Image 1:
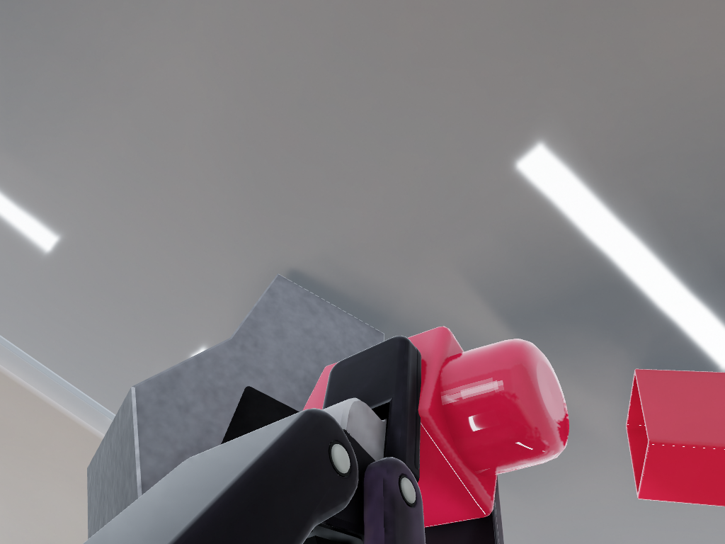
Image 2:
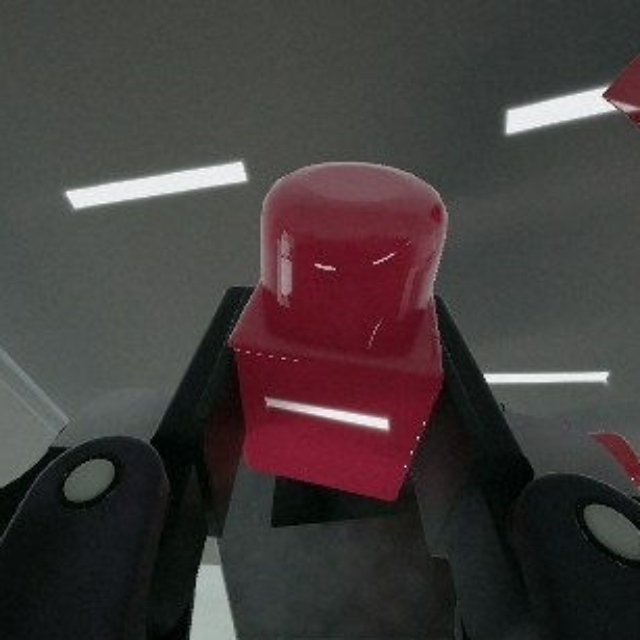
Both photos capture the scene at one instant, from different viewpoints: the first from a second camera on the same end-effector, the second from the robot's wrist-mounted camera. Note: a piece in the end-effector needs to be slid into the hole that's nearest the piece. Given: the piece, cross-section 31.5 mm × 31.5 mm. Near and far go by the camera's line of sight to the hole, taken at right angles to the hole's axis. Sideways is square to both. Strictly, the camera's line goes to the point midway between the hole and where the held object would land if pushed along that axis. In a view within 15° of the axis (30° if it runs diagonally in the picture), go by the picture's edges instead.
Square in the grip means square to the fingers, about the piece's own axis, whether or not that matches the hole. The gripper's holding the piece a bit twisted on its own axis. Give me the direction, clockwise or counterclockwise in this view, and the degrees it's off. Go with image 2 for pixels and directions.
Clockwise, 8°
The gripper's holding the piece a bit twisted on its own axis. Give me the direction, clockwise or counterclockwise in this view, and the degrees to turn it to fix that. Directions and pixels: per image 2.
Counterclockwise, 8°
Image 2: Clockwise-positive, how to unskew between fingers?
-8°
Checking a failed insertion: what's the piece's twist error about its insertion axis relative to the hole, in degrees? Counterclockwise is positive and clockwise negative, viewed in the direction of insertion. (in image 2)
-9°
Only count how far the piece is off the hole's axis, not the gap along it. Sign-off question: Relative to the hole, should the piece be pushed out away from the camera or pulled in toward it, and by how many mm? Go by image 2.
Out away from the camera, 7.2 mm
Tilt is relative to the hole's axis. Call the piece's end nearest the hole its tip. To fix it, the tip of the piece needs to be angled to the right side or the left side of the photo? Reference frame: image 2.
It needs to be angled to the right side.
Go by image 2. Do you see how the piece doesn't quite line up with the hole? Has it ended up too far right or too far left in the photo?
It's ended up too far right.
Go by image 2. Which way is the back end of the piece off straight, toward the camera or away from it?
Toward the camera, by 13°.
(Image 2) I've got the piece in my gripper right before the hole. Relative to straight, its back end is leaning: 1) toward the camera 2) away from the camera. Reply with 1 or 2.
1
